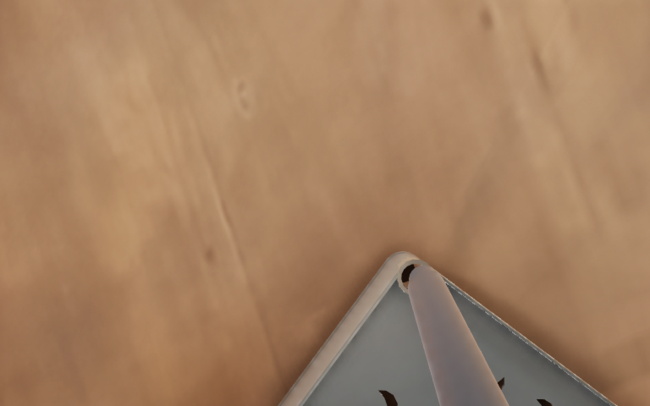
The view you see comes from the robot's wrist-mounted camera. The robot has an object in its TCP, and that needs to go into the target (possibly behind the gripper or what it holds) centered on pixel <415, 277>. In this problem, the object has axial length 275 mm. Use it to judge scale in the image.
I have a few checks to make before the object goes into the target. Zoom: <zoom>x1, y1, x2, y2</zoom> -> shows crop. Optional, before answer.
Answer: <zoom>360, 220, 460, 320</zoom>
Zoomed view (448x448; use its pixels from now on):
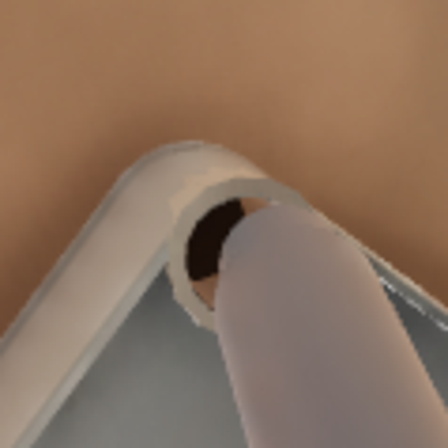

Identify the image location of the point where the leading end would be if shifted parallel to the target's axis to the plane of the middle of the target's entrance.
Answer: [274, 262]

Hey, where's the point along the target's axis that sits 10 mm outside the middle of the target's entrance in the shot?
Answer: [261, 265]

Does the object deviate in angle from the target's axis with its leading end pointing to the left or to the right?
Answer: Right

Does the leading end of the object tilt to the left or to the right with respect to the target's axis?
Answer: Right

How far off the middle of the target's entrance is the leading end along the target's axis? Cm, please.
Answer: Unclear from nearly end-on: probably 0 to 1.3 cm. A side view would settle it.

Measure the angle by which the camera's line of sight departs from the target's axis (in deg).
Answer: 8

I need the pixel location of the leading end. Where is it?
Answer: [282, 267]

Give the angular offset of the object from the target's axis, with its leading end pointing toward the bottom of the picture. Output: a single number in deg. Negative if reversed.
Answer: -8

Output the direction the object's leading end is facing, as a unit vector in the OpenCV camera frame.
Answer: [0.04, -0.11, 0.99]

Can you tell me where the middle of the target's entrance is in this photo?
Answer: [249, 258]

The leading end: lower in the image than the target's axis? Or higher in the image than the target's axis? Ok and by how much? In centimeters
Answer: 0.0 cm
